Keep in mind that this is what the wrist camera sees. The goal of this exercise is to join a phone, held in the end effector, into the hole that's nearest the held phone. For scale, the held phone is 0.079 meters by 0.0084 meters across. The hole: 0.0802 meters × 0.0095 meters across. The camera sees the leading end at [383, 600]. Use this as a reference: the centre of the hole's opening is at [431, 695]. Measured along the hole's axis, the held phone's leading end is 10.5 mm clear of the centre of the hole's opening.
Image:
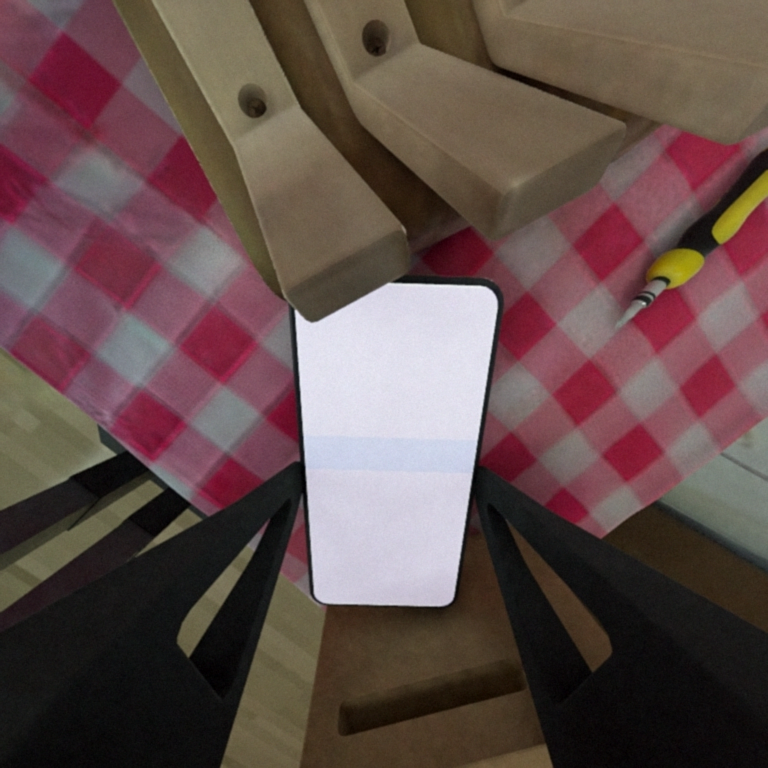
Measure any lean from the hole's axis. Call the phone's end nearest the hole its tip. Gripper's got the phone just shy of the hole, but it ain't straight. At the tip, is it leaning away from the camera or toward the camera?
Away

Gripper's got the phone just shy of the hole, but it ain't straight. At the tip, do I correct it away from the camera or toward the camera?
Toward
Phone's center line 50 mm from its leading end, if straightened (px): [360, 524]

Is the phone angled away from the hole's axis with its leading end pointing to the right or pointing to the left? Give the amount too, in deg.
Left, 13.6 degrees

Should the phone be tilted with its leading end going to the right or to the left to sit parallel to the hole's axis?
Right
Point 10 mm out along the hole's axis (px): [426, 678]

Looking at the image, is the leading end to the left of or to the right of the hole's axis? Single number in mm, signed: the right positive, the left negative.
-8.5

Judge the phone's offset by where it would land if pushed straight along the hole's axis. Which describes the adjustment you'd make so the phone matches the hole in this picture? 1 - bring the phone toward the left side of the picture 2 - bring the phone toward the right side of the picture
2

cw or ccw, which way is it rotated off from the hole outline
cw

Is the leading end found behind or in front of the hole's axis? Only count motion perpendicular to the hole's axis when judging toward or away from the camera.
Behind
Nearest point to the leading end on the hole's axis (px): [426, 678]
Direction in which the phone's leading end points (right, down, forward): [-0.03, 0.97, 0.26]
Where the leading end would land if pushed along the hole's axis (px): [388, 614]
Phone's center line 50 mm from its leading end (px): [386, 527]
